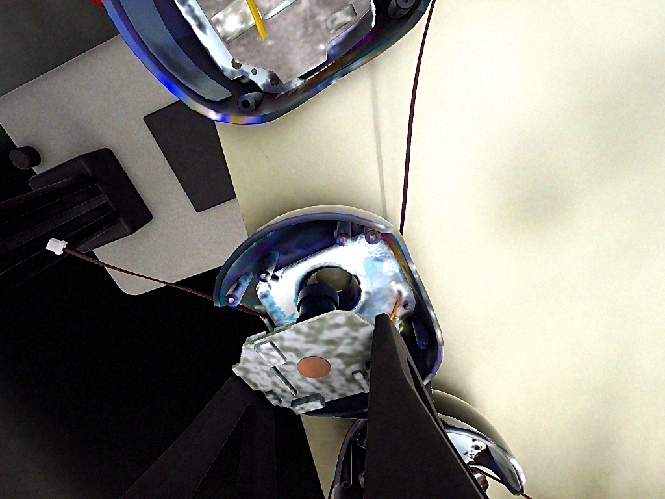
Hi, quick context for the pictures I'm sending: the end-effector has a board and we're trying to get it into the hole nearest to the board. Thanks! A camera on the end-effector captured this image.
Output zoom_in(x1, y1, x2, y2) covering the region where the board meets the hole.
zoom_in(230, 200, 430, 400)
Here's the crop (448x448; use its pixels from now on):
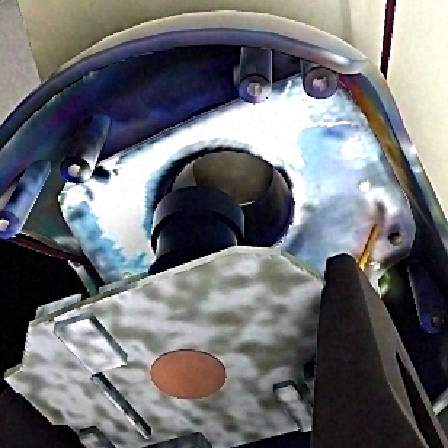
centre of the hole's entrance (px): (230, 208)
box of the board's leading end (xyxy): [154, 184, 244, 250]
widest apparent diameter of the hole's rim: 129 px
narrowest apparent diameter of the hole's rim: 109 px
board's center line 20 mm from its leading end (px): (193, 304)
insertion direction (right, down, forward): [0.05, -0.42, 0.90]
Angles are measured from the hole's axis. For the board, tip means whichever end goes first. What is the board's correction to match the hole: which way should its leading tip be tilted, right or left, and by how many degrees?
Right, 3 degrees
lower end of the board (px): (199, 218)
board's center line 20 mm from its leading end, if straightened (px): (189, 287)
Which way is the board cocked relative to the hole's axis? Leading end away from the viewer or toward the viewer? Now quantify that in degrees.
10 deg toward
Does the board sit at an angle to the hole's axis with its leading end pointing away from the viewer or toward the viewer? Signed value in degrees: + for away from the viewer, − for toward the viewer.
-10
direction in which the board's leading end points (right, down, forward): [0.02, -0.57, 0.82]
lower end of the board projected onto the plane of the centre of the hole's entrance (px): (201, 203)
